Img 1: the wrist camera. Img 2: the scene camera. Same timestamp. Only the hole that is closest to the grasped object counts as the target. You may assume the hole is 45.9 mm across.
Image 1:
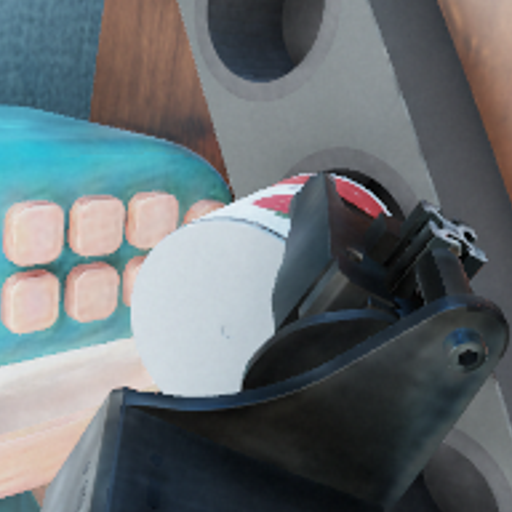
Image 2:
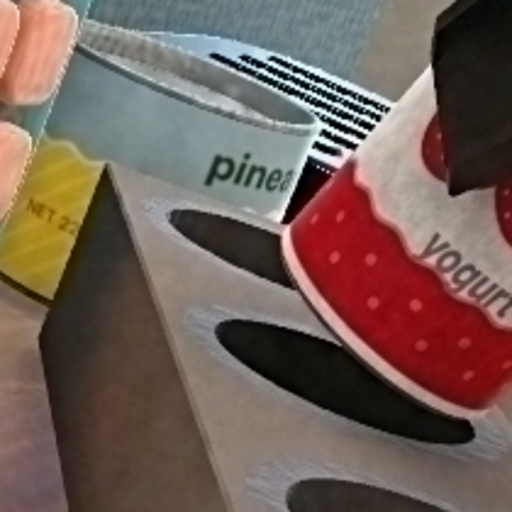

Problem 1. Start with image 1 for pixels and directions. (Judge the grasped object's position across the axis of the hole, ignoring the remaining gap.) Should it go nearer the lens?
No
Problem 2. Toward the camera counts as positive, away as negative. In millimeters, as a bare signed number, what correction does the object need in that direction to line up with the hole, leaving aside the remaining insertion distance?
-2
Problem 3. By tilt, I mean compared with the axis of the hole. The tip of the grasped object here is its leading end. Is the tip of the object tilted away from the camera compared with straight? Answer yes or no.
yes
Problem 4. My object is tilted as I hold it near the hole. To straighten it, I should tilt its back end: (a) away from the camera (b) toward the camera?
a
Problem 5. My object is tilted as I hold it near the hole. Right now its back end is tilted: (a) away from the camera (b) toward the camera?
b
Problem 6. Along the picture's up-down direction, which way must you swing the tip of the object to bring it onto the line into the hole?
Downward
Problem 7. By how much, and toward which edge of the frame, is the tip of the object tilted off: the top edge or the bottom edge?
10° toward the top edge
